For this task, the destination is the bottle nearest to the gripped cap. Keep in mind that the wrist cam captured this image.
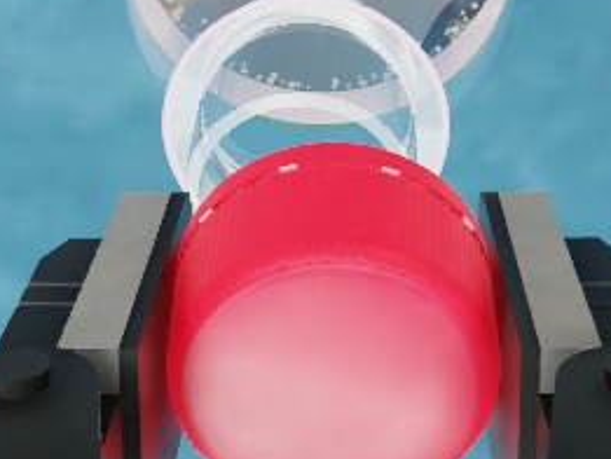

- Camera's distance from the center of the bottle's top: 16.1 cm
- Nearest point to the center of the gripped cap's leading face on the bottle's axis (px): (296, 256)
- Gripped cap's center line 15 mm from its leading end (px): (333, 376)
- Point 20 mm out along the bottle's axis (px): (292, 306)
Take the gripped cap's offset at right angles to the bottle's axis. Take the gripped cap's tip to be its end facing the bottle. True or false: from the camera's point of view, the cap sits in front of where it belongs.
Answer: False
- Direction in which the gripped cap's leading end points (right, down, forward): [-0.01, -0.40, 0.92]
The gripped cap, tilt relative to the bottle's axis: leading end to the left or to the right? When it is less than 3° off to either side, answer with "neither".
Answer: neither
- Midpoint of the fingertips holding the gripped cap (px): (334, 304)
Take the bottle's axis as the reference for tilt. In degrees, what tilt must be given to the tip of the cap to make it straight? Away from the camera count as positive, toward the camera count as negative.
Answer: +4°
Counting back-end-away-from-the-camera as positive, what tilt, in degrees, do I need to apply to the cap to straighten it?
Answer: -4 degrees
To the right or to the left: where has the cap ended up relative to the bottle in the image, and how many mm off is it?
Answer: To the right, 4 mm
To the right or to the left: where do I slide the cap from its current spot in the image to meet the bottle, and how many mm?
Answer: To the left, 4 mm
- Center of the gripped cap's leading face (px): (333, 275)
